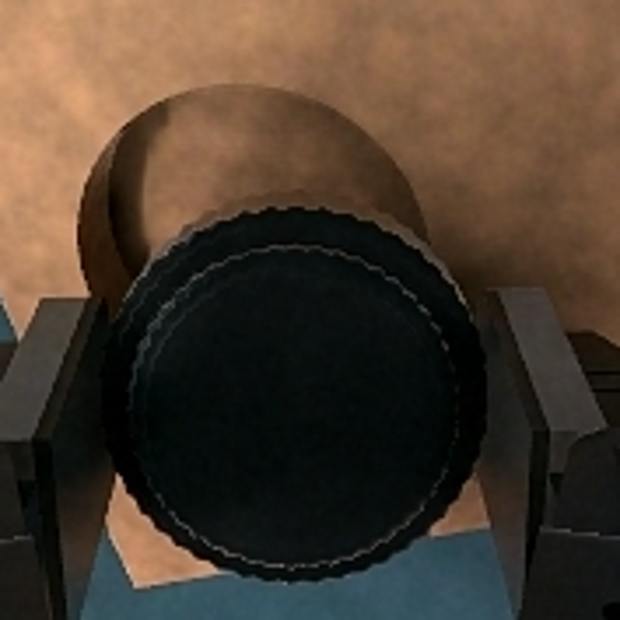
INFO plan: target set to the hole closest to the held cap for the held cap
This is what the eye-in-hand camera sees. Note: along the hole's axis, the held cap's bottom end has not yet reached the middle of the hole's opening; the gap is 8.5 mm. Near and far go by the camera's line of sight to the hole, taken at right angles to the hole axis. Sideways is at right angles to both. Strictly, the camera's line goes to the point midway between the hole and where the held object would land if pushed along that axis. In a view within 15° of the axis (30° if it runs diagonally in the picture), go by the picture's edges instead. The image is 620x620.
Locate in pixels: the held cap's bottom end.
x=295, y=367
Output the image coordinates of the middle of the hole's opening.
x=250, y=258
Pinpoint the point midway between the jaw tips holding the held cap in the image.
x=294, y=393
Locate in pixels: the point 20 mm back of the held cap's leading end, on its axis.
x=295, y=416
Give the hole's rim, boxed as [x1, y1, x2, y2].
[77, 83, 431, 413]
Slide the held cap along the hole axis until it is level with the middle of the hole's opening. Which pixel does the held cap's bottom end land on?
x=308, y=333
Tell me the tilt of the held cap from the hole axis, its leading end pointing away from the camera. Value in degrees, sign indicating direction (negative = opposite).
+18
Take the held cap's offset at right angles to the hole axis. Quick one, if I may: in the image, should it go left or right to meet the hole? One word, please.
left
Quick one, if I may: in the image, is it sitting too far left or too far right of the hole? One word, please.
right
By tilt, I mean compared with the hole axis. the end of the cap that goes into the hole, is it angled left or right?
left
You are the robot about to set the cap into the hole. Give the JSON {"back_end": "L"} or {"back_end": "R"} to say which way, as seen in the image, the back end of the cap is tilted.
{"back_end": "R"}
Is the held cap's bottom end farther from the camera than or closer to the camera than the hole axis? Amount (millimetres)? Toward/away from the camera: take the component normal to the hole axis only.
farther, 6 mm
